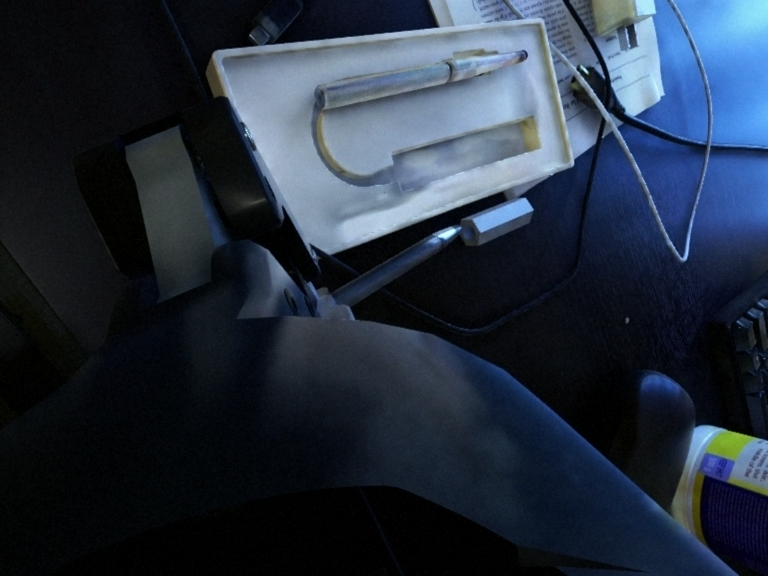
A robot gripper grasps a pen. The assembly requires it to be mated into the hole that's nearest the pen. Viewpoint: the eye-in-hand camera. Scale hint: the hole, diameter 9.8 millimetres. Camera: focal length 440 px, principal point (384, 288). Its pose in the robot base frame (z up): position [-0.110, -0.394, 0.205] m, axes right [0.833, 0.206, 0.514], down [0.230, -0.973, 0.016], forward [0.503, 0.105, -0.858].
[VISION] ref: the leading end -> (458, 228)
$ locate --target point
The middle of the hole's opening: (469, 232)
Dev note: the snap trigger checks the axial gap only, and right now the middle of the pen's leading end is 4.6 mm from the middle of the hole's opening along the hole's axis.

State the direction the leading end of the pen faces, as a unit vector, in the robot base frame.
[0.77, 0.62, -0.17]

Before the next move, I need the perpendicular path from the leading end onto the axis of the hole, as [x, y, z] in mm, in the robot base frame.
[2.3, -3.4, 1.7]

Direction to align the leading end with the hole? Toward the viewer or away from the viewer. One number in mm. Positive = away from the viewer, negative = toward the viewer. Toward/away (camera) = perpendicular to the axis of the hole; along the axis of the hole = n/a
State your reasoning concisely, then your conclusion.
Leading end at (458, 228), hole at (469, 232)
Gap along the axis ≈ 4.6 mm
Pushed straight in, it lands at (464, 225)
Its miss has a component of 1.2 px away from the viewer
Scale that way ≈ 1.23 px/mm
Offset = 1.2 / 1.23 = 1.0 mm
So: -1.0

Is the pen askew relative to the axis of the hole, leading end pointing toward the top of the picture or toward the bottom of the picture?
Up

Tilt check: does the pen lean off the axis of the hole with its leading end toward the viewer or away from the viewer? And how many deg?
Away, 9°
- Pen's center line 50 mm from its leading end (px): (398, 265)
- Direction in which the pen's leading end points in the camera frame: [0.68, -0.43, 0.60]
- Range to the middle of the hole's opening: 24.6 cm
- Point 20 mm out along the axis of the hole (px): (441, 244)
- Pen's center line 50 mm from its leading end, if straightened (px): (384, 258)
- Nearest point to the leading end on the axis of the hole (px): (462, 235)
